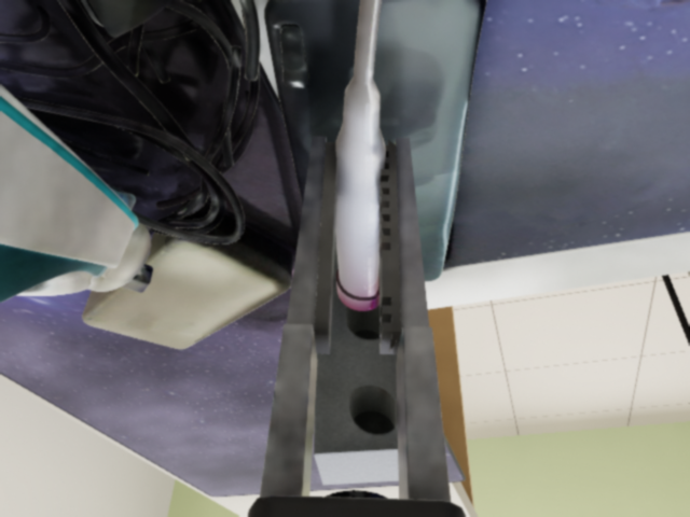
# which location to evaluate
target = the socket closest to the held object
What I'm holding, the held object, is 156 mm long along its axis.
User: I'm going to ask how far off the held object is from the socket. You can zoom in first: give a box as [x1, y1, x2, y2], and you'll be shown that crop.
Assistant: [220, 150, 470, 400]
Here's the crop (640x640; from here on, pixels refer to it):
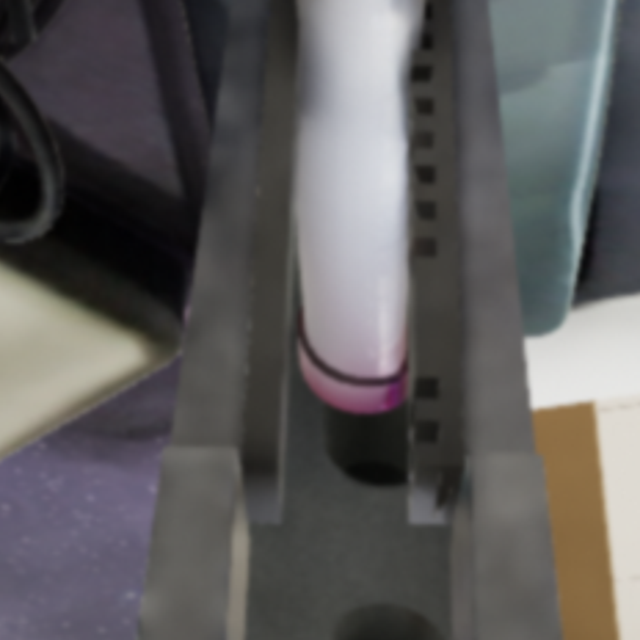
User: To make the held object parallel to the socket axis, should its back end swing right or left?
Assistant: Left
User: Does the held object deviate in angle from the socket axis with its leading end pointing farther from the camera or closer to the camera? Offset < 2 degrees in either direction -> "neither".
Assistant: neither
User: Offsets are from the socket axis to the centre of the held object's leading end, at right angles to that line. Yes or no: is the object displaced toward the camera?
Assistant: Yes
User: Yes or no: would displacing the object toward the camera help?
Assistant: No
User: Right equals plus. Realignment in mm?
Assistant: 2.3 mm
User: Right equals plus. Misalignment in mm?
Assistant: -2.3 mm
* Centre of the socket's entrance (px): x=376, y=434
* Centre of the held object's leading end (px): x=355, y=366
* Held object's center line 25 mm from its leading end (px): x=359, y=242
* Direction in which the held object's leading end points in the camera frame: [0.00, 0.63, 0.77]
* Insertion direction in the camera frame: [0.06, 0.62, 0.78]
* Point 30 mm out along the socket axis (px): x=368, y=307
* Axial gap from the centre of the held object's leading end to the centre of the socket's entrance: 19.3 mm
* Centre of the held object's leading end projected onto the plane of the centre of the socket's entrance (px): x=360, y=444
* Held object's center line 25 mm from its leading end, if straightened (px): x=346, y=245
